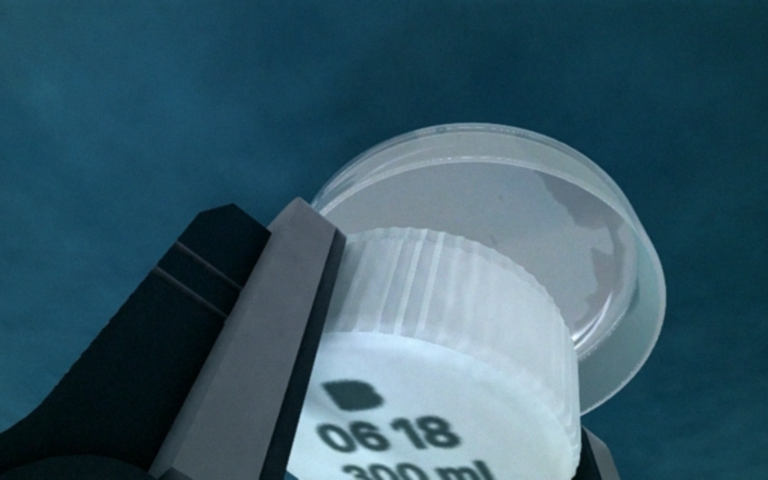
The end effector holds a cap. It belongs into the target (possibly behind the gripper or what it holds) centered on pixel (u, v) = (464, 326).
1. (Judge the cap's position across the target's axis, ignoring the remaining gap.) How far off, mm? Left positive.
6 mm

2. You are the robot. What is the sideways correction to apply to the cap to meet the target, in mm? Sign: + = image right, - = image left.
+6 mm

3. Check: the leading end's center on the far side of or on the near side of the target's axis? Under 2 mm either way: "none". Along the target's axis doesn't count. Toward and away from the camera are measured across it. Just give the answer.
near side

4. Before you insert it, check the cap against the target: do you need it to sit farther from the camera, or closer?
Farther

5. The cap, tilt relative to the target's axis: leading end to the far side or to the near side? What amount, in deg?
near side, 4°

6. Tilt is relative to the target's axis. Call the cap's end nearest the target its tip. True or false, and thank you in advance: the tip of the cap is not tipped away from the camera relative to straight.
True

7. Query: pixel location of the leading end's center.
(421, 335)

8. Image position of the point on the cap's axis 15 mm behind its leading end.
(399, 430)

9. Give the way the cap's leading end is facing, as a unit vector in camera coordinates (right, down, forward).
[0.22, -0.62, 0.75]

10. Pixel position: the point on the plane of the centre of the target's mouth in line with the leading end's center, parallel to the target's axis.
(423, 293)
